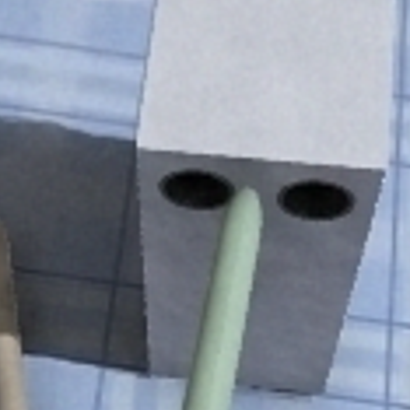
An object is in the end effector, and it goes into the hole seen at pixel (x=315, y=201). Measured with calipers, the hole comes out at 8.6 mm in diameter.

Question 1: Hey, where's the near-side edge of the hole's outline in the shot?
(318,183)
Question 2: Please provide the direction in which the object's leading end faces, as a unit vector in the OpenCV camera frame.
[0.19, -0.89, 0.42]
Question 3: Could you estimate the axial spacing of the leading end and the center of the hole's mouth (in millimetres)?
1.5
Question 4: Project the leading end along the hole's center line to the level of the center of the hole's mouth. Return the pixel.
(249,178)
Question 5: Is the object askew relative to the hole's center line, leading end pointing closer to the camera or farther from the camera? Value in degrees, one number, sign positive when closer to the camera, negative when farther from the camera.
-1
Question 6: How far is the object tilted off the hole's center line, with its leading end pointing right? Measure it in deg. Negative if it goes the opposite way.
+4
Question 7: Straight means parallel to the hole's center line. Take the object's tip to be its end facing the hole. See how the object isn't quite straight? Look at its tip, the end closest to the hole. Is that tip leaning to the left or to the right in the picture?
Right
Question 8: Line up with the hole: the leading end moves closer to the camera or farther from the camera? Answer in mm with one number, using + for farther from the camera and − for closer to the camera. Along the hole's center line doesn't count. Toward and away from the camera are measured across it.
+4.4
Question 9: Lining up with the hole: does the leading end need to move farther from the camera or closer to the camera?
Farther
